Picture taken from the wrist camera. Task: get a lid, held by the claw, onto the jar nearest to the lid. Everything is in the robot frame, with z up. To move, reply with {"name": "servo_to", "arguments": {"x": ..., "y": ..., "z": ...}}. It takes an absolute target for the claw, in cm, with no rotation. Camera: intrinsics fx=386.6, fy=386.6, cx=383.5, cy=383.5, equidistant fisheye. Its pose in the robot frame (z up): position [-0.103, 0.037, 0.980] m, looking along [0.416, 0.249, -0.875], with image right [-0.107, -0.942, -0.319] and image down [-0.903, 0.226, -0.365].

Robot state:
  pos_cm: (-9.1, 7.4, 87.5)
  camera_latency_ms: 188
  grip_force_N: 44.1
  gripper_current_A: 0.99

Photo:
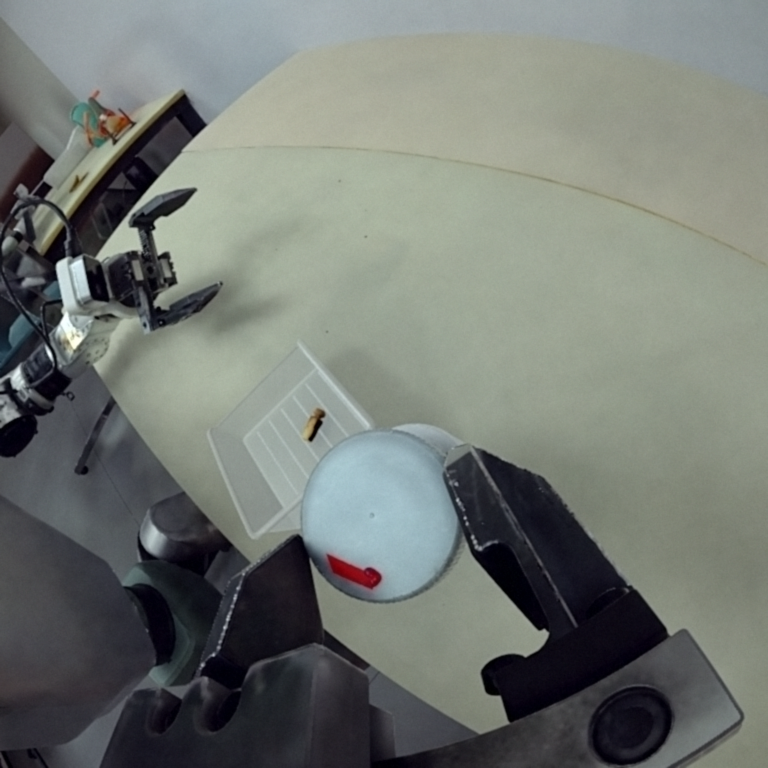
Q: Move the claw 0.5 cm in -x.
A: {"name": "servo_to", "arguments": {"x": -9.6, "y": 7.4, "z": 87.5}}

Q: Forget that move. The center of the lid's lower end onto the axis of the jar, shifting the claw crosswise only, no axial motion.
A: {"name": "servo_to", "arguments": {"x": -8.0, "y": 7.0, "z": 87.5}}

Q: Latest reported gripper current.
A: 0.99 A
